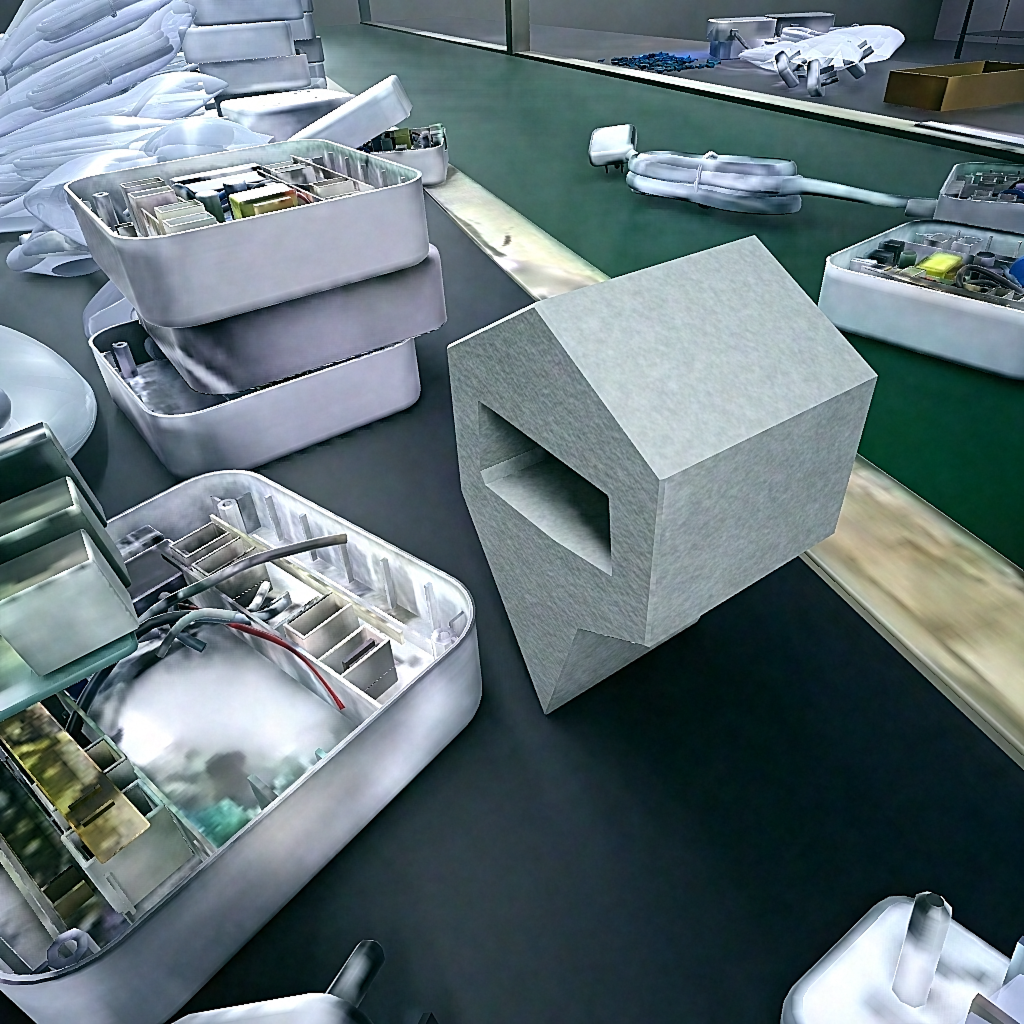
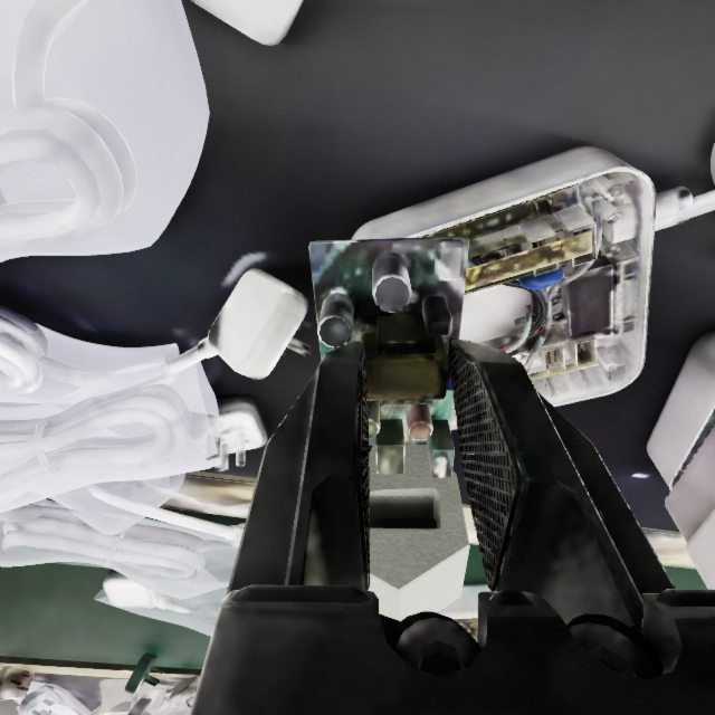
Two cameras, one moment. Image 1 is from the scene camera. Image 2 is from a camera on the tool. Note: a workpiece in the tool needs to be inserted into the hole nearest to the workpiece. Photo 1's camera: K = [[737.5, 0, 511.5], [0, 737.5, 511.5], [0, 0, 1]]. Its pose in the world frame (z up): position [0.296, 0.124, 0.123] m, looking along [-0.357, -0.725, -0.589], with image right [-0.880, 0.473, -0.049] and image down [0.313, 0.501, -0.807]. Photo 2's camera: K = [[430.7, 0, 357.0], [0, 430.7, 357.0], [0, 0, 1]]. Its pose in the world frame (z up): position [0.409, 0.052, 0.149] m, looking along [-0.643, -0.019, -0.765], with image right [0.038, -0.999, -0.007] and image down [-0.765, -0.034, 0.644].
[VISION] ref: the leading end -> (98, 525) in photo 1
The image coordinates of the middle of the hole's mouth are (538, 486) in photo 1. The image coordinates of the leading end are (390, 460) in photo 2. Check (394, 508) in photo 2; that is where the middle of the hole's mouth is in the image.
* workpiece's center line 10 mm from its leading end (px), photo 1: (8, 565)
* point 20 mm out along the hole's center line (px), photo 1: (439, 530)
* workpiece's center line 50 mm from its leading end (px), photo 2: (390, 300)
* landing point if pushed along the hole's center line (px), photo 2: (395, 562)
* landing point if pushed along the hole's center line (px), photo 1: (537, 368)

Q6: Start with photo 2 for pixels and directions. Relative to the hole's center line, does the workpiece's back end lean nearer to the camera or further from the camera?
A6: further

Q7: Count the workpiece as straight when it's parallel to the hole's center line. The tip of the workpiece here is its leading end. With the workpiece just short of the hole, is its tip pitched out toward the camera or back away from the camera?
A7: Out toward the camera

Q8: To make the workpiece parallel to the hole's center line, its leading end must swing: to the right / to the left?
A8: right

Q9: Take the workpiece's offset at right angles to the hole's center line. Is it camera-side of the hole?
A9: Yes.

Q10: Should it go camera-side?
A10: No.
